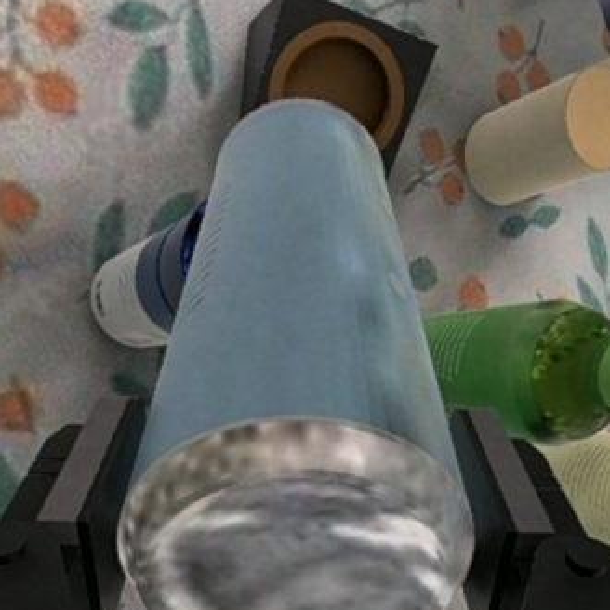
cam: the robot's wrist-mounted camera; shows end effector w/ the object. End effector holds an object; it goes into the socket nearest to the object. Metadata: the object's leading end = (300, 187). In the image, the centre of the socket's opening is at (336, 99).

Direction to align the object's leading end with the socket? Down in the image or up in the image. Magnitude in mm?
2.6 mm up
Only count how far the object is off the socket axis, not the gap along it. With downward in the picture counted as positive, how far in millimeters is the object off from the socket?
+2.6 mm
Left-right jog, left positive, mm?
-18.8 mm
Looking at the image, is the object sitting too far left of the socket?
Yes
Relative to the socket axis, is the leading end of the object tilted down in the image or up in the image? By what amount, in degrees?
8° up
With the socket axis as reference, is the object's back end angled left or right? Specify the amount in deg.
1° left
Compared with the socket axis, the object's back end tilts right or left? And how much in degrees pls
1° left
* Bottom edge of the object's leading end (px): (301, 265)
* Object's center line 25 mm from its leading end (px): (300, 223)
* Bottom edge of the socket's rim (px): (335, 158)
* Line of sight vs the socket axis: 8°
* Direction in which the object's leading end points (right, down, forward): [-0.02, -0.67, 0.74]
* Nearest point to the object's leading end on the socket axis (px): (362, 177)
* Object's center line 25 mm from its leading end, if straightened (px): (301, 210)
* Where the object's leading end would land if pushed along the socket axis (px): (296, 106)
